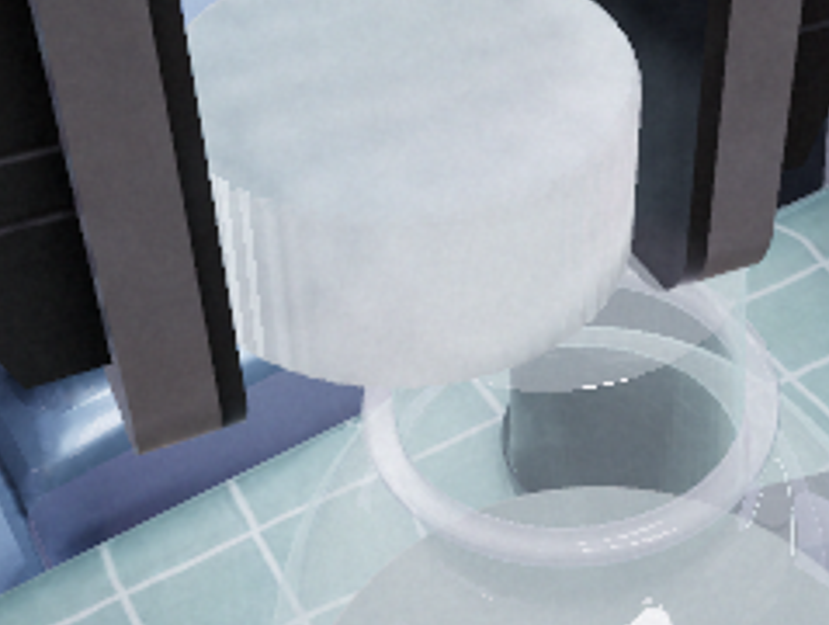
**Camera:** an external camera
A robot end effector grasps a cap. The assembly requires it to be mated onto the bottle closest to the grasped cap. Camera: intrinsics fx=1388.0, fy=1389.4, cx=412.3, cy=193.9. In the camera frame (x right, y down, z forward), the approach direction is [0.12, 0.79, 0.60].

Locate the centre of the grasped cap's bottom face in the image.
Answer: (403, 229)
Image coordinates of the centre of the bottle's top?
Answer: (554, 254)
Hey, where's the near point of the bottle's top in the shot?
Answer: (580, 390)
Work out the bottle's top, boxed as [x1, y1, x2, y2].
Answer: [368, 143, 747, 389]
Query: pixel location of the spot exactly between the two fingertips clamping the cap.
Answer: (404, 204)
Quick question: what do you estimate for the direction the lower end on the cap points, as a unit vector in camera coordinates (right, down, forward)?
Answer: [0.03, 0.79, 0.61]
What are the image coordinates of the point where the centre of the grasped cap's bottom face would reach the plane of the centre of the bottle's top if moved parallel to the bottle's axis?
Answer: (411, 276)
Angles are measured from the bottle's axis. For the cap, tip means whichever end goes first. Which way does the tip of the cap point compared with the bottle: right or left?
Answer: Left
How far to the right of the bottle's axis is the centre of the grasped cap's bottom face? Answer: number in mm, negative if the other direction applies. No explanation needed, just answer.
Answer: -10.1
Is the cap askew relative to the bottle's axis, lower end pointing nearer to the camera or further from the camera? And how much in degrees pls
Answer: 0°
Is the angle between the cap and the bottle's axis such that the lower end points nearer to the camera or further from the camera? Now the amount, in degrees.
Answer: 0°
